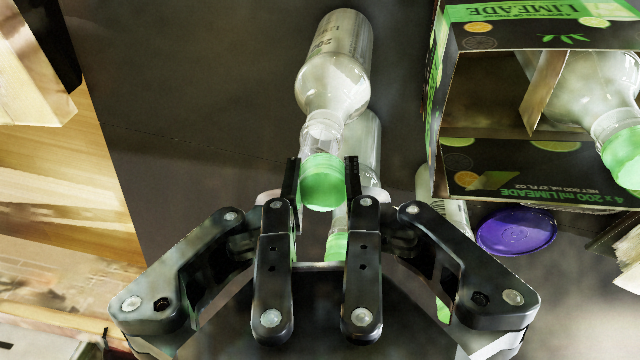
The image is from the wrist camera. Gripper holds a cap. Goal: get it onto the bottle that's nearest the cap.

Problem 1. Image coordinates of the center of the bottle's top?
(316, 159)
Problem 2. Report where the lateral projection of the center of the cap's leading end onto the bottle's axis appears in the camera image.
(315, 164)
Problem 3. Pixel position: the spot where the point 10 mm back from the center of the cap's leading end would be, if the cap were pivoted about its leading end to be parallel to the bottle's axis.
(320, 185)
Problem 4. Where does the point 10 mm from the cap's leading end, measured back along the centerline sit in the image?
(322, 183)
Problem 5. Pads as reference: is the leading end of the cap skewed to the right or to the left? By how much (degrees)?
0°
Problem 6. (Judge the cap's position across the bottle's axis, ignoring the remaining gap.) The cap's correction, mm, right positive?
-4.6 mm
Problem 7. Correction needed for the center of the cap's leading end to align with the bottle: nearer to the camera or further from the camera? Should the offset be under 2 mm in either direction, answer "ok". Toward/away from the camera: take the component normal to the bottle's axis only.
nearer
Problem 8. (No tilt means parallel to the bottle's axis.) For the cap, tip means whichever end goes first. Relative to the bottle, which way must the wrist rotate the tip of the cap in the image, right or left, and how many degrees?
Right, 6 degrees
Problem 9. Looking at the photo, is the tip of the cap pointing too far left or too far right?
It's pointing too far left.
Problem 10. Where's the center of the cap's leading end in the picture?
(322, 172)
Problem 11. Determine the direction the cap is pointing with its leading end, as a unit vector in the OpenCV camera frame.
[0.01, -0.60, 0.80]
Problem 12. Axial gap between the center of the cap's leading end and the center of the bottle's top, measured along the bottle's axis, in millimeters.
3.6 mm
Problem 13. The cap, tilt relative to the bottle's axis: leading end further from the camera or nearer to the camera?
further
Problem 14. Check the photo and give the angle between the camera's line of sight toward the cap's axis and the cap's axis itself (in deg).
36
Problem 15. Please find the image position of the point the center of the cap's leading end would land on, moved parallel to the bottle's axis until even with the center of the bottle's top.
(323, 167)
